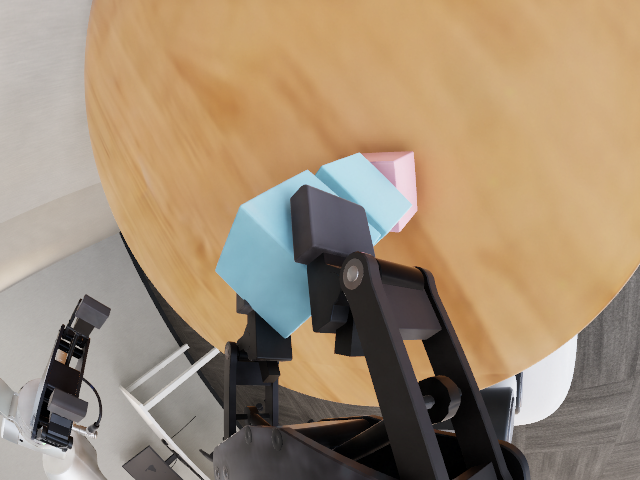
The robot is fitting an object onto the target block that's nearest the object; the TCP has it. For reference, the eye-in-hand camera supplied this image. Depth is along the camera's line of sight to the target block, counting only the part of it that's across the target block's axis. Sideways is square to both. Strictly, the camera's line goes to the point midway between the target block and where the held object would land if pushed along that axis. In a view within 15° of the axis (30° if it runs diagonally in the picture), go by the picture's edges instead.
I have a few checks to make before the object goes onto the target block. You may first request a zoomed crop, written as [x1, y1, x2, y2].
[230, 90, 450, 310]
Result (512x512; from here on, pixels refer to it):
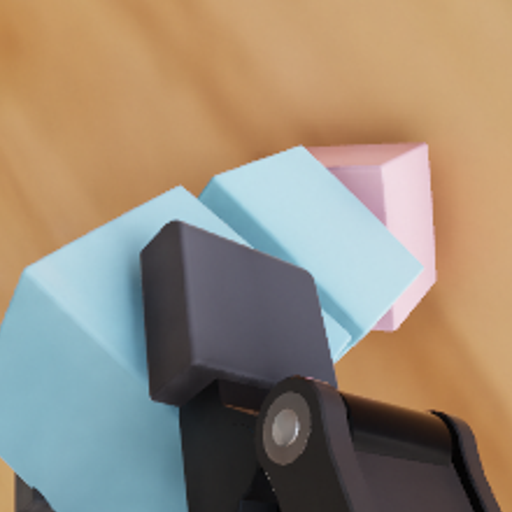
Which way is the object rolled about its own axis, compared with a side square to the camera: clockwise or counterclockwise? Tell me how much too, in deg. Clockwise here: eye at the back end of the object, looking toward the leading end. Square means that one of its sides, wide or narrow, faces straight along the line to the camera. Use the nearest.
Counterclockwise, 9 deg
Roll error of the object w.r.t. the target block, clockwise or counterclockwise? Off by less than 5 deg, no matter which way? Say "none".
none
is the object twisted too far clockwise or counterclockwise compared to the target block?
counterclockwise
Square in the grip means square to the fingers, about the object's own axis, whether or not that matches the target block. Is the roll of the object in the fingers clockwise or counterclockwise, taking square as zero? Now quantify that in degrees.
Counterclockwise, 8 deg
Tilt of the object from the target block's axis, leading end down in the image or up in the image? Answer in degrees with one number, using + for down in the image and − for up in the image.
-4
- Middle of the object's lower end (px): (212, 328)
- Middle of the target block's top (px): (229, 319)
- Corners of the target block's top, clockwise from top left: (211, 173), (369, 331), (245, 445), (116, 309)
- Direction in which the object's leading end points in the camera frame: [0.50, -0.45, 0.74]
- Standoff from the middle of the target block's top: 4.6 mm
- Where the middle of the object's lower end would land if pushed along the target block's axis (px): (228, 316)
